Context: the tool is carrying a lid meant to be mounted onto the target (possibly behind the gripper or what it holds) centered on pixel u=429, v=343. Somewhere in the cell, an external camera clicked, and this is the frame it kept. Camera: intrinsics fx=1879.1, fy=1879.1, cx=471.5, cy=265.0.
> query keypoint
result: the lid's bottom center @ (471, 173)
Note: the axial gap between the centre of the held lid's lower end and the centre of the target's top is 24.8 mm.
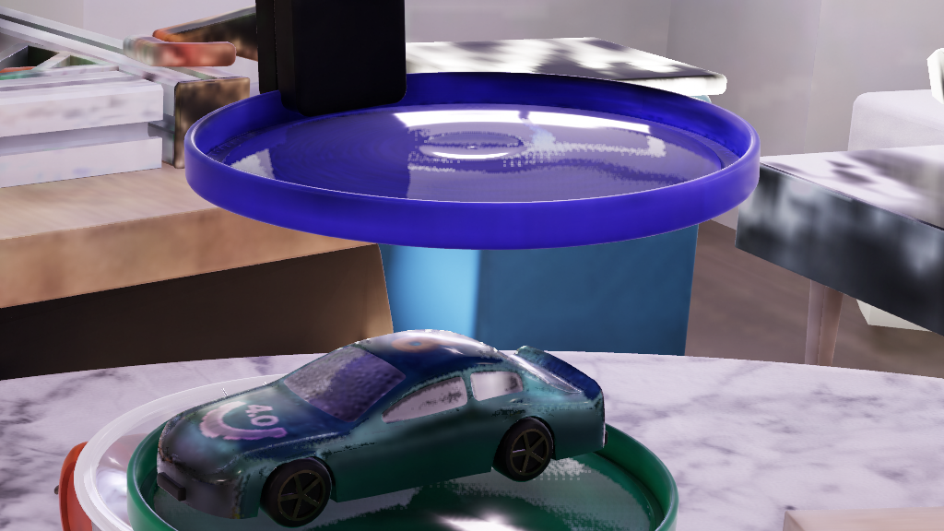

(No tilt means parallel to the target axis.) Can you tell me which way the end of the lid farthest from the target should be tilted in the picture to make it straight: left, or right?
Right
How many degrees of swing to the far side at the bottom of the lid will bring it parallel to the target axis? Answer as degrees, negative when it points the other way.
-1
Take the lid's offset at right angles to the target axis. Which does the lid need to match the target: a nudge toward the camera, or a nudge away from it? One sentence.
It needs a nudge toward the camera.
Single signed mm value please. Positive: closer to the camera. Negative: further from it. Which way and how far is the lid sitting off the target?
-9.1
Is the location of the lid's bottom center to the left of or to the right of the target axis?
Right
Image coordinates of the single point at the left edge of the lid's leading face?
(187, 171)
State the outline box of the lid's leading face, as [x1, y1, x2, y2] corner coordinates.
[185, 111, 758, 256]
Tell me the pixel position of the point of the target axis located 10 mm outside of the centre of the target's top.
(433, 280)
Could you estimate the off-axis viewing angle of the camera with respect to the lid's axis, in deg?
76
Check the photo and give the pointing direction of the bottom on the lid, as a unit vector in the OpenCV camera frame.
[-0.01, 0.95, 0.30]
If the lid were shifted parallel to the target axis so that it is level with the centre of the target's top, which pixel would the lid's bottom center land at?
(460, 326)
